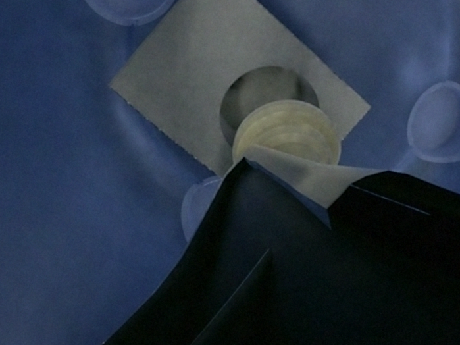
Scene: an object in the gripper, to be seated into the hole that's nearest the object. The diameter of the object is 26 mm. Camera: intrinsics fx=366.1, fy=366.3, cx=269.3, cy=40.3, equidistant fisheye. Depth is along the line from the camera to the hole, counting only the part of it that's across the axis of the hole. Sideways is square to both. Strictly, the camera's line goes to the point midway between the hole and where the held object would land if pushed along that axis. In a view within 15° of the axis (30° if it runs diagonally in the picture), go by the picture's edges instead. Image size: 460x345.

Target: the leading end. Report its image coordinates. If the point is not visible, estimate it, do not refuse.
(286, 147)
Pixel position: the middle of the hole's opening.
(270, 116)
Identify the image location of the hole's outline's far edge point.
(292, 156)
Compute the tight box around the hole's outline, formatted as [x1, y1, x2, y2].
[219, 66, 319, 162]
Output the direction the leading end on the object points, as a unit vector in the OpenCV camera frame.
[-0.05, -0.22, 0.97]
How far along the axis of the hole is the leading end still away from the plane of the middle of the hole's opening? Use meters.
0.022 m
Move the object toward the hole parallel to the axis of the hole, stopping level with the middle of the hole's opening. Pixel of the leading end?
(272, 121)
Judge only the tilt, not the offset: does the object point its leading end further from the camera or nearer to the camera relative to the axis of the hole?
nearer
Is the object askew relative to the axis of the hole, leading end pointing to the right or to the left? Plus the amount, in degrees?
right, 8 deg
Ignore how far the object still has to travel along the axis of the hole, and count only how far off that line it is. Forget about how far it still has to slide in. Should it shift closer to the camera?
Yes
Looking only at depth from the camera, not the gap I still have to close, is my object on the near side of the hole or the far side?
It's on the far side.
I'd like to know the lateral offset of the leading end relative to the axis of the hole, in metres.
0.002 m
